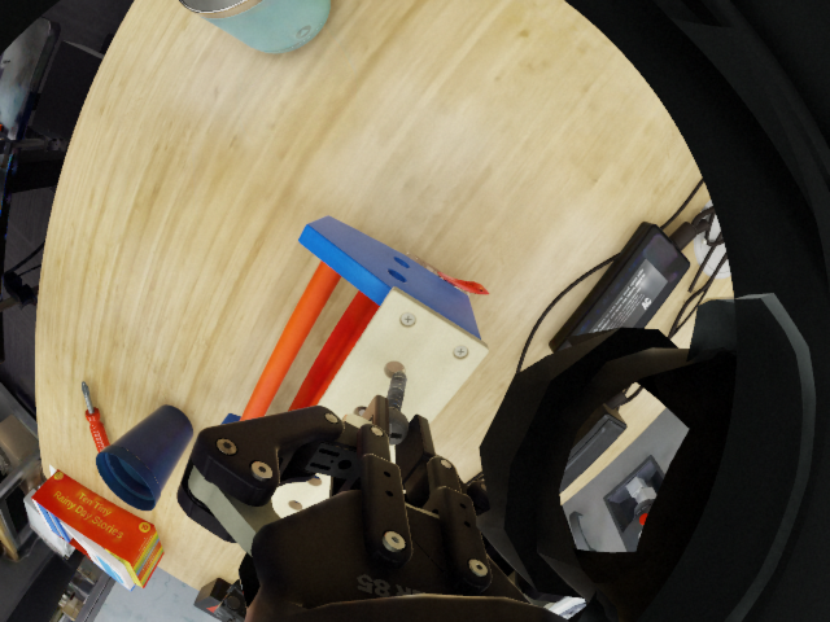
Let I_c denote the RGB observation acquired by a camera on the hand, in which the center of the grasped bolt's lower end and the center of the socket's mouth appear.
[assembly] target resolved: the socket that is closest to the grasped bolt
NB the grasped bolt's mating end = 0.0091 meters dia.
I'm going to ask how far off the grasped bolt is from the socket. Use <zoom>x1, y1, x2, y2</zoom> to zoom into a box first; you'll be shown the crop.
<zoom>320, 300, 450, 430</zoom>
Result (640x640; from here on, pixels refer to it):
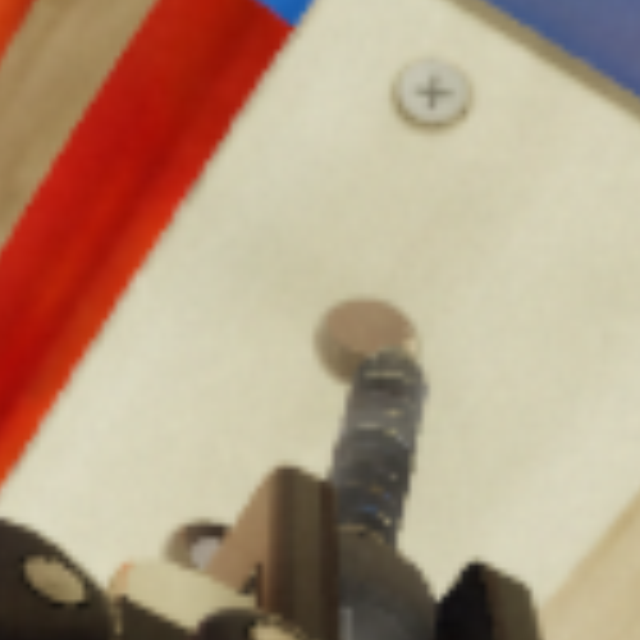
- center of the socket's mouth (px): [366, 345]
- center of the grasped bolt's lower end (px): [394, 364]
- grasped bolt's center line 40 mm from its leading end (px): [343, 590]
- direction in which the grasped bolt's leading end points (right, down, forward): [0.10, -0.44, 0.89]
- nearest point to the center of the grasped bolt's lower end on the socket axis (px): [359, 384]
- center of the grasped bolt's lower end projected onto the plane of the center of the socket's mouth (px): [400, 325]
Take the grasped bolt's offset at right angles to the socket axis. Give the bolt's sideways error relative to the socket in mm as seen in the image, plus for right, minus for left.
+3.7 mm
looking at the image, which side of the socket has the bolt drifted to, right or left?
right
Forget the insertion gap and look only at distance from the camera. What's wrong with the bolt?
Too close to the camera.
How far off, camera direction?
3.6 mm too close to the camera.
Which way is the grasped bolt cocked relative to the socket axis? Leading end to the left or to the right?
right
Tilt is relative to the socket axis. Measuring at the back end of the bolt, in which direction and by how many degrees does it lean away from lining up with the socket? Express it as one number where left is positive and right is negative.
+2°
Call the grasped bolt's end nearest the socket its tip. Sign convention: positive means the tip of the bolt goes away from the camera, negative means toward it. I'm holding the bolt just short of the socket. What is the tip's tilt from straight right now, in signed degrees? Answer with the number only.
-7
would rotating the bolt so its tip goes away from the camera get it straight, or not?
yes
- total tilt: 7°
